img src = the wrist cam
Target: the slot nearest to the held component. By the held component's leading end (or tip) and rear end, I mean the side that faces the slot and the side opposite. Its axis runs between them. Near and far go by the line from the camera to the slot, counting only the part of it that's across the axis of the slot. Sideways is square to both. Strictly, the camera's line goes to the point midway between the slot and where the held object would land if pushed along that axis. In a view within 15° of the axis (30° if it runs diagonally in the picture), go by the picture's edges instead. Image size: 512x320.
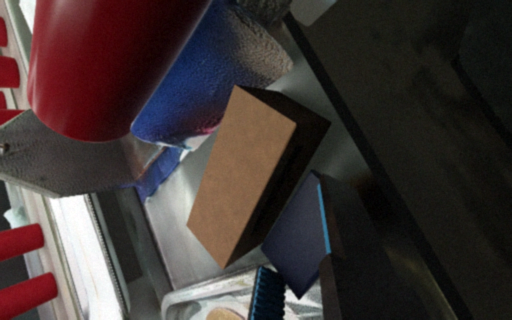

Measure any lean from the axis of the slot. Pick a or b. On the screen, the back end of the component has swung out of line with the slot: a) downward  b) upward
a

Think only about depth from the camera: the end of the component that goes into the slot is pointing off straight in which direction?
Away from the camera

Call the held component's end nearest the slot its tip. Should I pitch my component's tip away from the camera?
No.

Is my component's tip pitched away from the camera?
Yes.

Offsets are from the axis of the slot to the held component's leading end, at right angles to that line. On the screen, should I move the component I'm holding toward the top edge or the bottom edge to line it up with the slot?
top

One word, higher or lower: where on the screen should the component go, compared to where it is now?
higher

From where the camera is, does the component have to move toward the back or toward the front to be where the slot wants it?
front

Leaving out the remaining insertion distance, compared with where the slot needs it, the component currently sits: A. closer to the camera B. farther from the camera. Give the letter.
B
